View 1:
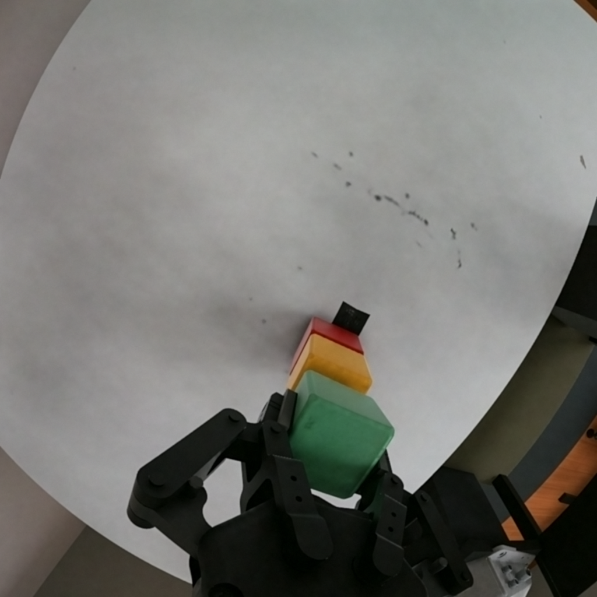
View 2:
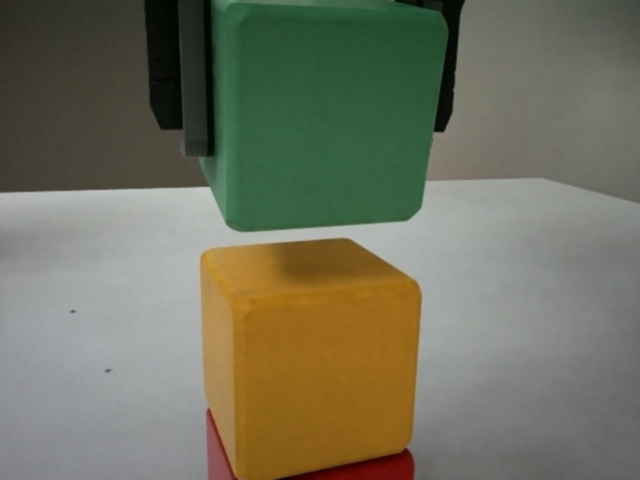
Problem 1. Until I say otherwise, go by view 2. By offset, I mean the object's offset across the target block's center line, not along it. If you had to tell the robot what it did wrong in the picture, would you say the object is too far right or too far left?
I'd say it's too far left.

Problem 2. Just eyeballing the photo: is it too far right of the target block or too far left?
It's too far left.

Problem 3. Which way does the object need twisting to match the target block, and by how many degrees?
Counterclockwise, 2°

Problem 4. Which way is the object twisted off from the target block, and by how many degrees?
Clockwise, 2°

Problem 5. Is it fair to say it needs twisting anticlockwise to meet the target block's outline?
Yes

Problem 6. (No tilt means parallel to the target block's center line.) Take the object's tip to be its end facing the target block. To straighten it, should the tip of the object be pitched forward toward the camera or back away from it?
The tip should be pitched forward toward the camera.

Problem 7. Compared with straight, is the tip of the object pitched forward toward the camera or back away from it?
The tip is pitched back away from the camera.

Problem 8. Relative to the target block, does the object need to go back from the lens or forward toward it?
Forward toward the lens, 3.5 mm.

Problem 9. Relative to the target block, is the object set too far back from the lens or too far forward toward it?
Too far back from the lens, 3.5 mm.

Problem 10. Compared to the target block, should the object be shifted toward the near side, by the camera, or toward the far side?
Toward the near side, 3.5 mm.

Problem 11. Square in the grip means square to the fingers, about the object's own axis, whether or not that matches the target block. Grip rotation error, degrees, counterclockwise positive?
+2°

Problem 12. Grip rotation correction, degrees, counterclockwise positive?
-2°

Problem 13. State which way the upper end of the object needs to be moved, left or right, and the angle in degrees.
Left, 3 degrees

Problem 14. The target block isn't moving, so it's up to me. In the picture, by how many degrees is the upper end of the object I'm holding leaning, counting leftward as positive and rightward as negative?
-3°
